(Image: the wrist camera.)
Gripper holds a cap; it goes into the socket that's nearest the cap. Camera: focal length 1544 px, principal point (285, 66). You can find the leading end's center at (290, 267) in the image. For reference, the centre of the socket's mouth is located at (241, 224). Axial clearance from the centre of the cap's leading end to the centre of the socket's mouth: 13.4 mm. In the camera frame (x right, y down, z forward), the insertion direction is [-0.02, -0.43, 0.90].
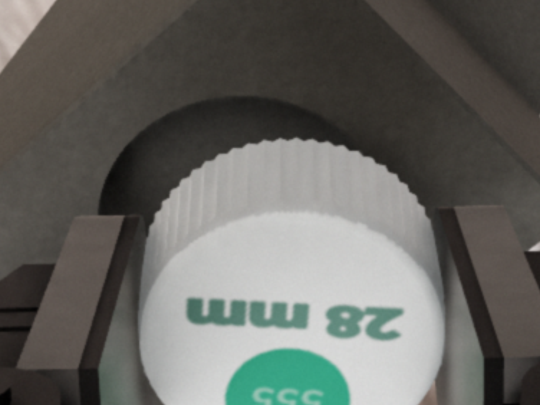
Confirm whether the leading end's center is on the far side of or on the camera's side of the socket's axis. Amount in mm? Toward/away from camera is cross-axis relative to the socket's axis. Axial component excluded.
Camera's side, 3 mm

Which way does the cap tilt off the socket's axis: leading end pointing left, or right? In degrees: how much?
Right, 1°

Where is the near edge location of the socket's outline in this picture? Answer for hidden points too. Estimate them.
(237, 96)

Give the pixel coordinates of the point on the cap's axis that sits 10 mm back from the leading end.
(292, 322)

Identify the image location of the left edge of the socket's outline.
(97, 228)

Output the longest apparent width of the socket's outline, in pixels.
287 px

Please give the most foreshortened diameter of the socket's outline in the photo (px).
246 px

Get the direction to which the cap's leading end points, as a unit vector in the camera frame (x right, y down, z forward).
[-0.01, -0.43, 0.90]

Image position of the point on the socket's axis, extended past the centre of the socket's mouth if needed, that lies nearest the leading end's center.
(241, 291)

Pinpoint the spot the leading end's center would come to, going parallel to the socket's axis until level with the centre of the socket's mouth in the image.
(287, 201)
